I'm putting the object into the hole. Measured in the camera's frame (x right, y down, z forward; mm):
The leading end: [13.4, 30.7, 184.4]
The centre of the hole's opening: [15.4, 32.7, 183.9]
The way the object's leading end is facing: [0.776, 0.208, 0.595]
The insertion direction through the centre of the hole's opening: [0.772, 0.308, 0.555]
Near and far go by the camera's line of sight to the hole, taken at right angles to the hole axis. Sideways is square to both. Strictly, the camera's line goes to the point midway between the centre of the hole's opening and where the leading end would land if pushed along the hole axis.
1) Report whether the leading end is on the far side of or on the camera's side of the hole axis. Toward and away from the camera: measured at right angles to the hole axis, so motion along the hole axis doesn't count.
far side

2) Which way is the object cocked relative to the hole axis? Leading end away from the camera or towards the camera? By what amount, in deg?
2° away

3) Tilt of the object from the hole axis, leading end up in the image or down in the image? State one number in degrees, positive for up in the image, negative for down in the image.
+6

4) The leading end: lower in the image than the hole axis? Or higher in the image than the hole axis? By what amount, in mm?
1.4 mm higher
